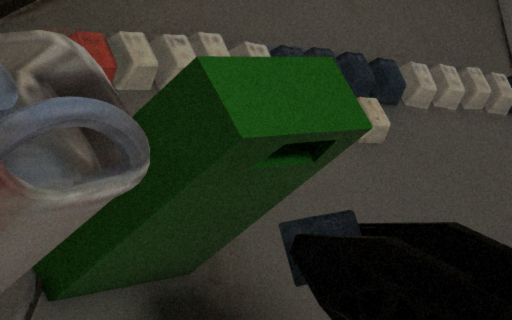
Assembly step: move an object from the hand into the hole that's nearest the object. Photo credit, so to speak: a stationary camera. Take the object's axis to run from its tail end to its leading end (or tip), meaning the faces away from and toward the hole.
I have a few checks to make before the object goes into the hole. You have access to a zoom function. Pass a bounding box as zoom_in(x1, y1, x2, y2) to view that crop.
zoom_in(210, 100, 380, 270)
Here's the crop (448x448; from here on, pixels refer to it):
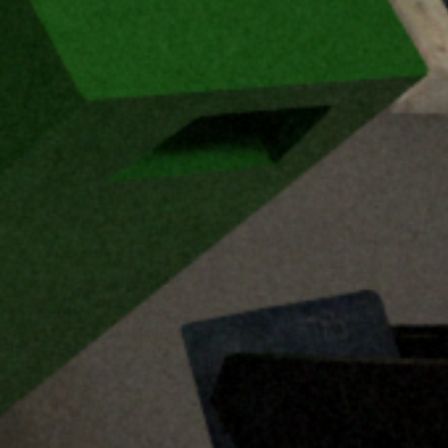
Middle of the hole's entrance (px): (230, 142)
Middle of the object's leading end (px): (287, 301)
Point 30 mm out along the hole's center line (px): (368, 387)
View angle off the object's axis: 87.0°
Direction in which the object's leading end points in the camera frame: [-0.25, -0.96, 0.10]
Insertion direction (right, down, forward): [-0.46, -0.84, 0.29]
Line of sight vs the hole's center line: 73.8°
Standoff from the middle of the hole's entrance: 15 mm
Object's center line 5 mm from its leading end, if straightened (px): (310, 341)
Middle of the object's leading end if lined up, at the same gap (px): (298, 263)
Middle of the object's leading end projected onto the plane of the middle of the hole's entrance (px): (221, 183)
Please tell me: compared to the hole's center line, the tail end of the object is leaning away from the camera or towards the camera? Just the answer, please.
Away
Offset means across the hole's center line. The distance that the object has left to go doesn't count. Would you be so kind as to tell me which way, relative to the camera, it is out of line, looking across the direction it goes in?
Away from the camera
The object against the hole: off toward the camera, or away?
away
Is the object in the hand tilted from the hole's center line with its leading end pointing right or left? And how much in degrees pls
Right, 14.8°
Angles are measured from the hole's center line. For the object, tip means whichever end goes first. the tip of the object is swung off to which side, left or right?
right
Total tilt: 18.0°
